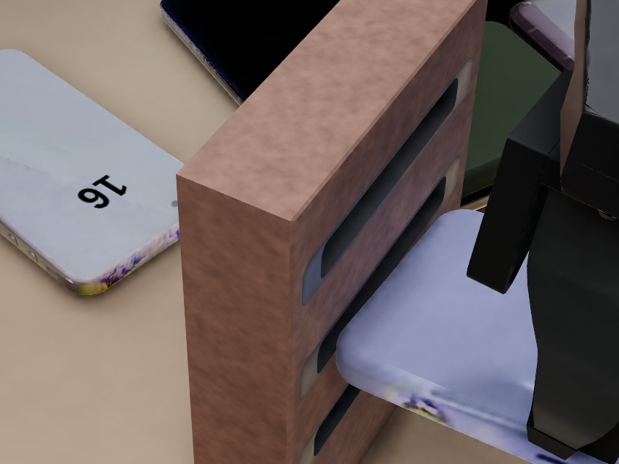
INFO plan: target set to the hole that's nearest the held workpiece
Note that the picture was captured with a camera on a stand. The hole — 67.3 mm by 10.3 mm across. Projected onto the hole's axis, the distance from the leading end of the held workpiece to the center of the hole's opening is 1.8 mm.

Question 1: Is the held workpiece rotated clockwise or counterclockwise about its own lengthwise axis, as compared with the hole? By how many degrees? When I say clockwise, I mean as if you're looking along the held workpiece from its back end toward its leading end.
Clockwise, 6 deg
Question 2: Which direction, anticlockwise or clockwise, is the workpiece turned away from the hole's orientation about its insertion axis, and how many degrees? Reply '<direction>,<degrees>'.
clockwise,6
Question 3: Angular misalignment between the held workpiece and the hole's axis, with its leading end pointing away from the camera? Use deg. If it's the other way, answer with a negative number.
+3
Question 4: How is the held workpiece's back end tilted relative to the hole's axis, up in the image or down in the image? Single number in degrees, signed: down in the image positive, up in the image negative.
-1
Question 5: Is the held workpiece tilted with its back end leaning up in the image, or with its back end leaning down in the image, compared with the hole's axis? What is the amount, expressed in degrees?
Up, 1 deg
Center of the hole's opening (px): x=385, y=268
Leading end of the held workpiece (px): x=389, y=281
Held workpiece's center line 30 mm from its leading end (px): x=505, y=326
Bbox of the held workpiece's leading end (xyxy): [330, 210, 441, 360]
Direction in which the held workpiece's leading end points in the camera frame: [-0.85, -0.32, 0.41]
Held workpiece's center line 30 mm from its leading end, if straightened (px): x=505, y=329
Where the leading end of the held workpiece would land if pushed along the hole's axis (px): x=382, y=278
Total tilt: 3 deg
